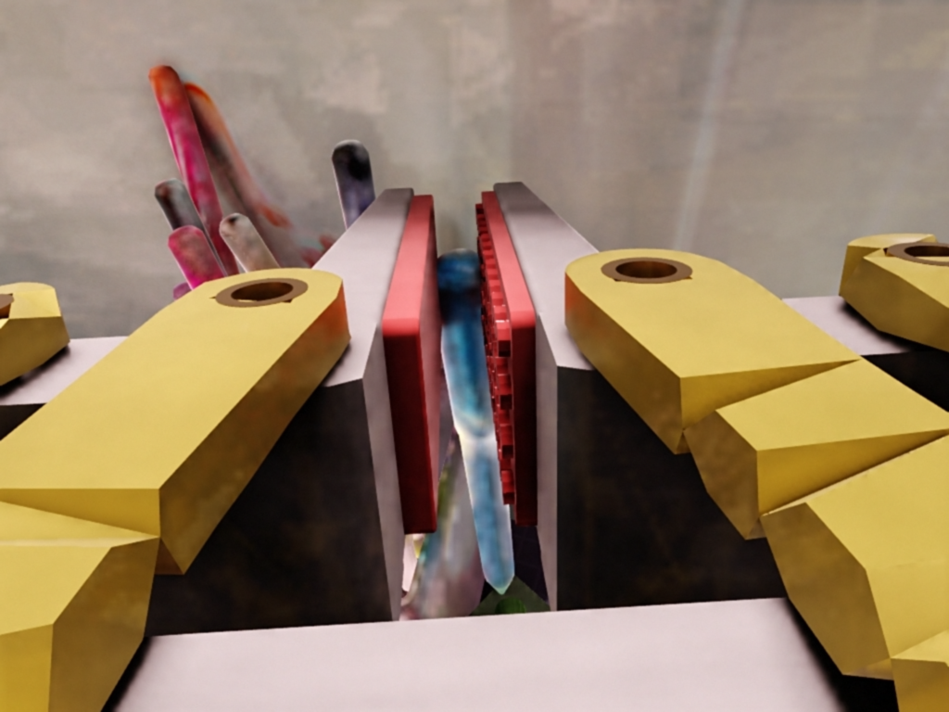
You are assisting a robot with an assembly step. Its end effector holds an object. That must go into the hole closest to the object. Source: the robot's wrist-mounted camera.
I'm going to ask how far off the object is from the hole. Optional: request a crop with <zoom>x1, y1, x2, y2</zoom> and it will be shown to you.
<zoom>460, 530, 590, 660</zoom>
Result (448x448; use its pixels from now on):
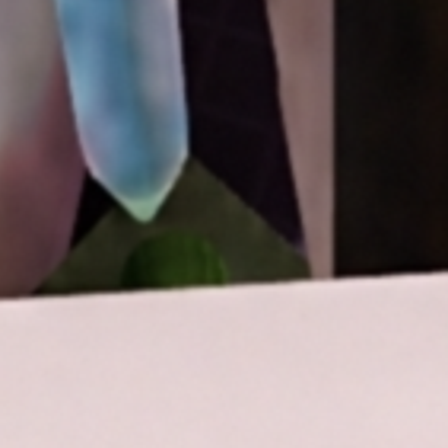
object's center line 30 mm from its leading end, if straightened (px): (121, 67)
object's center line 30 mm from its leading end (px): (124, 59)

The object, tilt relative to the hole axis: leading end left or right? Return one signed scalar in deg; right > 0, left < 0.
-1
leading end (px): (144, 212)
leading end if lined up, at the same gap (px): (170, 257)
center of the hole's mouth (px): (174, 286)
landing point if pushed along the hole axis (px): (148, 241)
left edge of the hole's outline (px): (119, 294)
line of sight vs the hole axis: 19°
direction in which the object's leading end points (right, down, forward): [0.08, 0.65, 0.76]
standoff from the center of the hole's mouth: 7 mm

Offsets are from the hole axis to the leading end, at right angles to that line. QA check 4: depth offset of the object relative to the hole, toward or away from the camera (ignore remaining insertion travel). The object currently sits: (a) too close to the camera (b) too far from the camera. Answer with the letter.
b

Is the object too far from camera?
Yes

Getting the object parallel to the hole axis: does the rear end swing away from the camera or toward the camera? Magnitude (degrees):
toward, 1°

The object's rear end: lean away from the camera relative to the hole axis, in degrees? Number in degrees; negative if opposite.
+1
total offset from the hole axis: 5 mm
